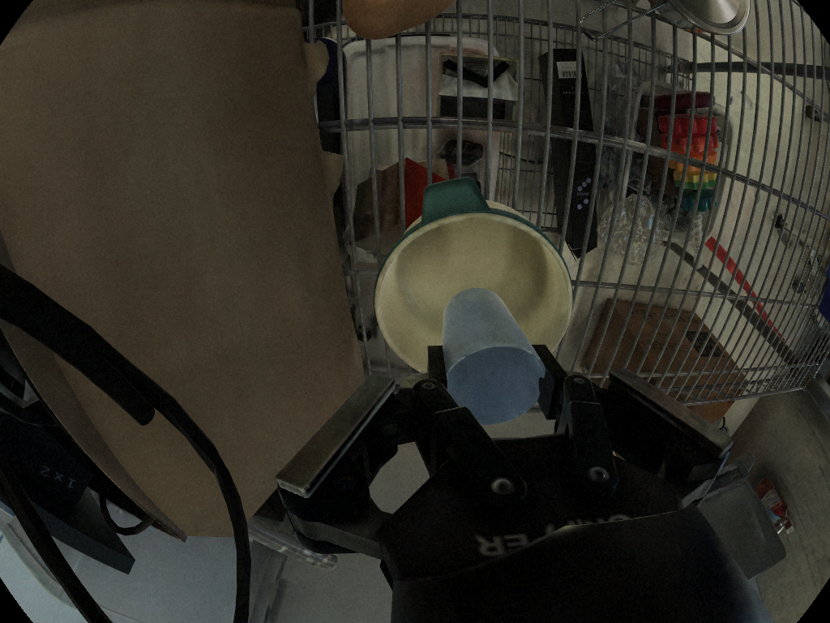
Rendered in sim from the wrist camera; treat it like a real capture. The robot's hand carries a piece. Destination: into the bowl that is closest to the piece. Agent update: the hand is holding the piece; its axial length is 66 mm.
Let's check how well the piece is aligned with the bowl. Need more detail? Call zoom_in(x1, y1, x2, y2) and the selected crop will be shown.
zoom_in(250, 140, 650, 540)
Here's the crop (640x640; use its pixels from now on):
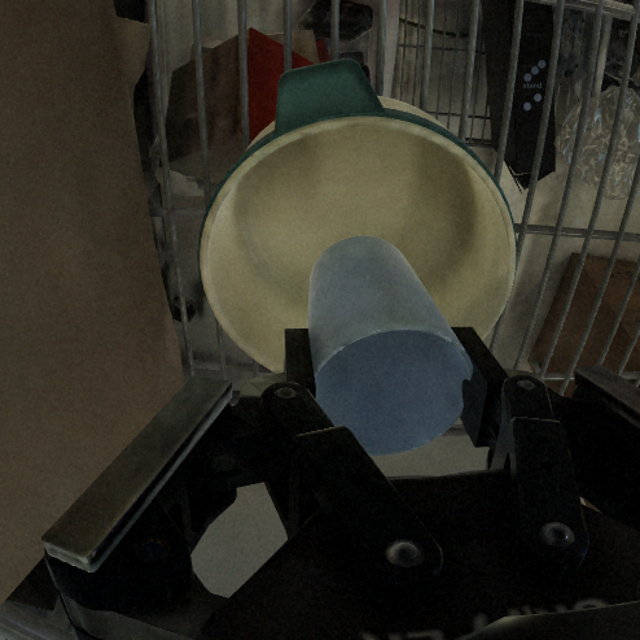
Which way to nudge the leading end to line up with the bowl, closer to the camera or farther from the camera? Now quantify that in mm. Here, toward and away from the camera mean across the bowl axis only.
Farther, 1 mm
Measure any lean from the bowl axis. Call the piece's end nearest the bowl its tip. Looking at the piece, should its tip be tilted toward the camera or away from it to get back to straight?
toward
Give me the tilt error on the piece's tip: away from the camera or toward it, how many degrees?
Away from the camera, 2°
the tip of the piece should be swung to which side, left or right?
right
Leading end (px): (359, 280)
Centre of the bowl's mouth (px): (360, 278)
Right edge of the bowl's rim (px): (511, 264)
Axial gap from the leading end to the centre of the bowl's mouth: 2 mm
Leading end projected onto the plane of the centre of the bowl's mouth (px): (359, 277)
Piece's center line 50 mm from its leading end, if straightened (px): (366, 369)
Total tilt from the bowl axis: 6°
